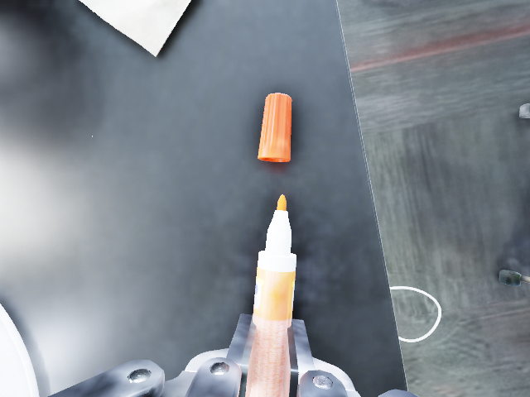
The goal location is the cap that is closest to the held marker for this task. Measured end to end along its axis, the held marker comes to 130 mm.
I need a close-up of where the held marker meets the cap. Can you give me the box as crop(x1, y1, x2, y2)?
crop(220, 130, 370, 280)
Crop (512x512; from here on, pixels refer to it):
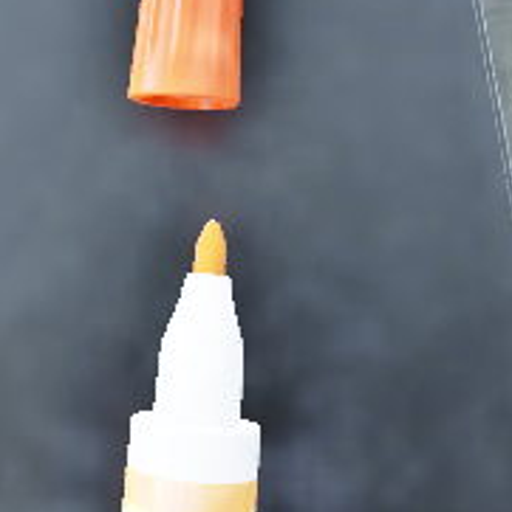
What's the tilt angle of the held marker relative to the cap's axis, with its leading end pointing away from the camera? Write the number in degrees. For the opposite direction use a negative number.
6
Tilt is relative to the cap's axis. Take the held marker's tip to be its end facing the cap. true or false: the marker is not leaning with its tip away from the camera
false
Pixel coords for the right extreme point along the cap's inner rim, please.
(227, 105)
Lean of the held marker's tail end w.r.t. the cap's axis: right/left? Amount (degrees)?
0 degrees
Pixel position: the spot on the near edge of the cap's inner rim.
(182, 96)
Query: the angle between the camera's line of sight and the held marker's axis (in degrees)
85 degrees
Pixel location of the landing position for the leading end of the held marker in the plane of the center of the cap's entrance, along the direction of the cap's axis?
(223, 101)
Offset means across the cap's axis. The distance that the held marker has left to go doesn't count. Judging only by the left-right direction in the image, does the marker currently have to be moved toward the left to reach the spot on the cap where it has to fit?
Yes
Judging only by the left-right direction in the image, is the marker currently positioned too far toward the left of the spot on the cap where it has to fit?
No
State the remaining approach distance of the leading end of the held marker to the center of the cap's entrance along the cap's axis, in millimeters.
15 mm
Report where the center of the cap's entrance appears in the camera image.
(183, 102)
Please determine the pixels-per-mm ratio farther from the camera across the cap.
1.0
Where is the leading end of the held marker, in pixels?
(213, 219)
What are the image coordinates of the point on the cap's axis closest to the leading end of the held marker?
(174, 216)
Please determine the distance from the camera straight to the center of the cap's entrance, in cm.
11.6 cm
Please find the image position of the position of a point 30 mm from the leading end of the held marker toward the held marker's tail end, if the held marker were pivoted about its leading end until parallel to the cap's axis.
(194, 455)
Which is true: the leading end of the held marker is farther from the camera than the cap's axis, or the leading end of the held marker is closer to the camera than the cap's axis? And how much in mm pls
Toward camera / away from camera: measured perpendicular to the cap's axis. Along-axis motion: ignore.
Unclear from this view: probably between 15 mm closer and 2 mm closer. I'd look again from closer, or from another side.
